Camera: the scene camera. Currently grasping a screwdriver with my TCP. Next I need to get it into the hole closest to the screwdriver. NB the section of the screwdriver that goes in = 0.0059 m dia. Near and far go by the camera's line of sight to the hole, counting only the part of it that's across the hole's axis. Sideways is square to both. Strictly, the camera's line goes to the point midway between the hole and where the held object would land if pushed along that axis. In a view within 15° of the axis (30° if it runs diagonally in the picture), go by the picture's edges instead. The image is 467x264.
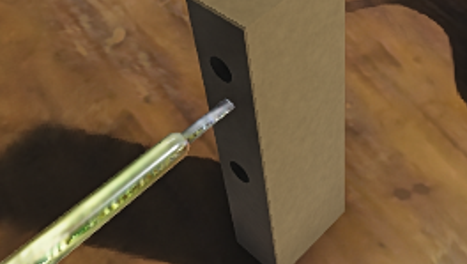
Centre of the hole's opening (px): (220, 69)
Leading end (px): (230, 102)
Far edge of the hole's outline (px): (215, 73)
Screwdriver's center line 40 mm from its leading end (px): (83, 220)
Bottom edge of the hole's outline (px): (230, 82)
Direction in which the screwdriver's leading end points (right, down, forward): [0.73, -0.52, 0.45]
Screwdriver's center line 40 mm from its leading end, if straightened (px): (83, 221)
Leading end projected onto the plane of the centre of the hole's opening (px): (240, 94)
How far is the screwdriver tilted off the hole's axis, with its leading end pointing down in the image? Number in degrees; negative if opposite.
0
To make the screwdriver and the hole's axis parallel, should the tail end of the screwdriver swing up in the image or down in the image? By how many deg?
0°
